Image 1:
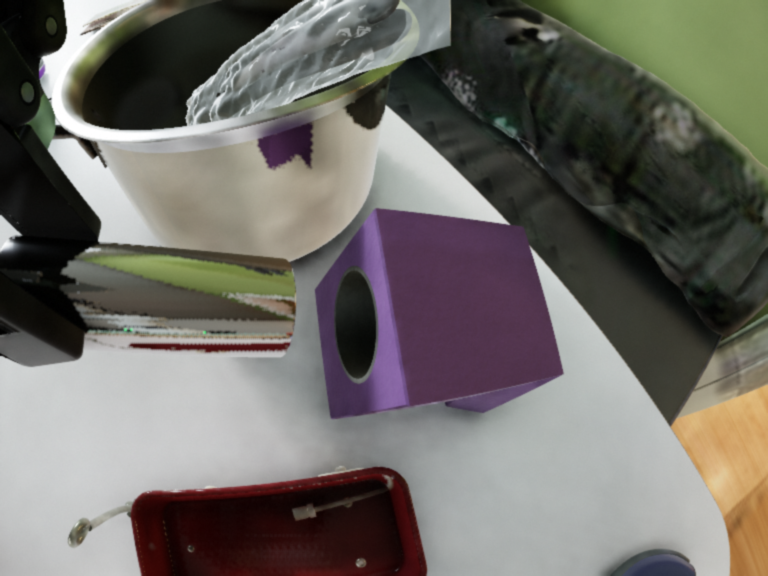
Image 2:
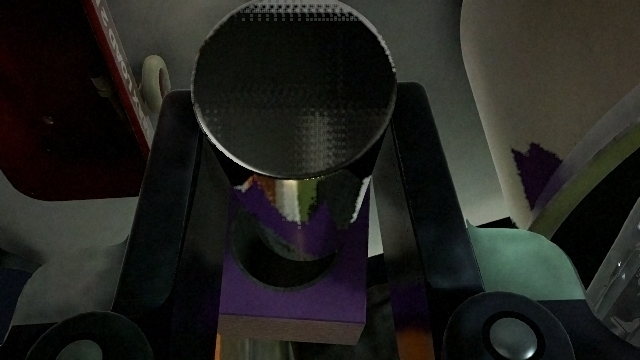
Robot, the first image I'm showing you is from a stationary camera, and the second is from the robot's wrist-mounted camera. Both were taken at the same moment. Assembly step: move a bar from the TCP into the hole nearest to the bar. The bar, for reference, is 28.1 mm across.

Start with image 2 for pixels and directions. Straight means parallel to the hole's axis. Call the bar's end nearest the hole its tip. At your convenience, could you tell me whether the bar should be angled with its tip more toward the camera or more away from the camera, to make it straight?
Toward
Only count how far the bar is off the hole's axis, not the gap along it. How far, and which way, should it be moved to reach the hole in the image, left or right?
6.1 mm left
